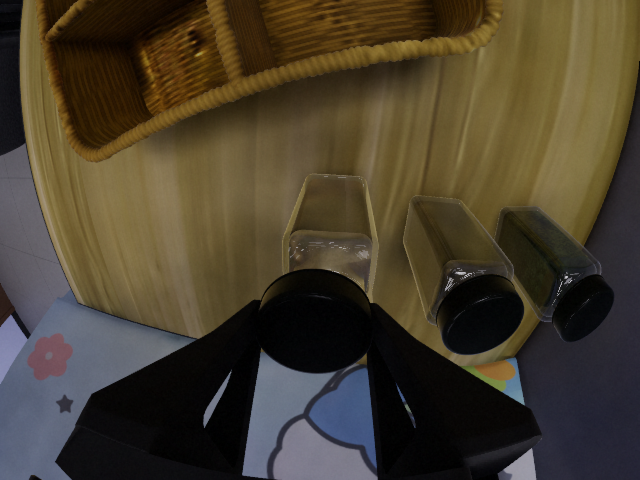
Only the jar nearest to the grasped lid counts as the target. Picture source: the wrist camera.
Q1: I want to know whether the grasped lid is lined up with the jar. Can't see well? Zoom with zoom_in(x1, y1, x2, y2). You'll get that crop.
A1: zoom_in(240, 230, 420, 410)
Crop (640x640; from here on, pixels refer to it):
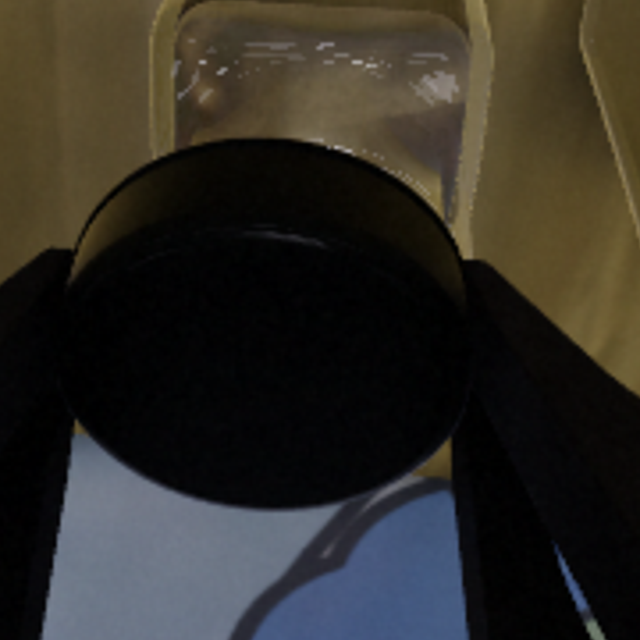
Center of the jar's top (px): (306, 272)
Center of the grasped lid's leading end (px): (268, 303)
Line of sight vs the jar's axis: 44.2°
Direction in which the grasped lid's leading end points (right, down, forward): [0.06, -0.44, 0.90]
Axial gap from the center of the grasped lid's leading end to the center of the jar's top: 4 mm
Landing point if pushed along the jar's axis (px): (271, 275)
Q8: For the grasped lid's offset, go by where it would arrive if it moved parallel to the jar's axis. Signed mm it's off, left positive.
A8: 4 mm
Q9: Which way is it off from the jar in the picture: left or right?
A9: Left
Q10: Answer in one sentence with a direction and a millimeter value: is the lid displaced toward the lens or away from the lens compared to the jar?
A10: It is displaced 1 mm away from the lens.
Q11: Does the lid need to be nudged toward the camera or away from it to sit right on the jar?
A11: Toward it
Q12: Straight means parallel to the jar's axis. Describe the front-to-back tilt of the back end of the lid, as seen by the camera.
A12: Leaning toward the camera
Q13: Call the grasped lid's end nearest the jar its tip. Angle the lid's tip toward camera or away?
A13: toward
